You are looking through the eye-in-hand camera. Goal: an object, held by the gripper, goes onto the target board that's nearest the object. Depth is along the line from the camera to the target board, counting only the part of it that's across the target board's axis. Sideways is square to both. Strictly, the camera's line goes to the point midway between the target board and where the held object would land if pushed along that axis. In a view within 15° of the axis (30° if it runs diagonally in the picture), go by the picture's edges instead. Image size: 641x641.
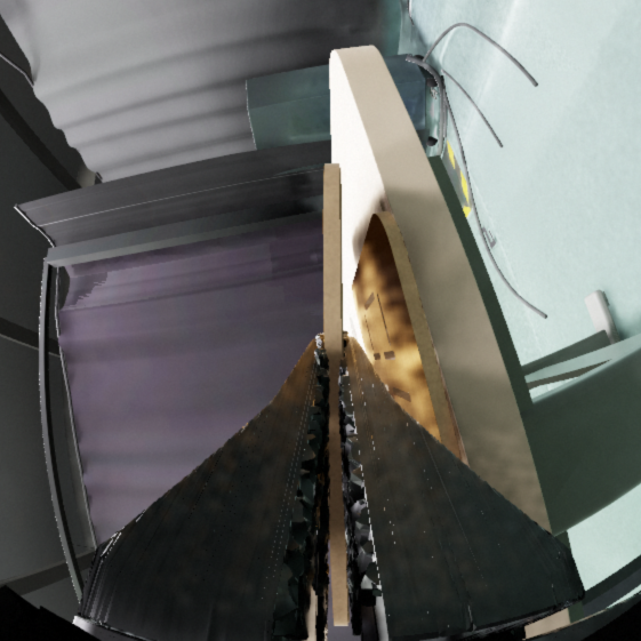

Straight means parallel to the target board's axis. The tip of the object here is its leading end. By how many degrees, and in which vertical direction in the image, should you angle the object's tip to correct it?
12° up
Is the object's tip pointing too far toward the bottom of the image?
Yes
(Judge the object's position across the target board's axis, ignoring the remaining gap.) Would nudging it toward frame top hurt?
Yes
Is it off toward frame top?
Yes
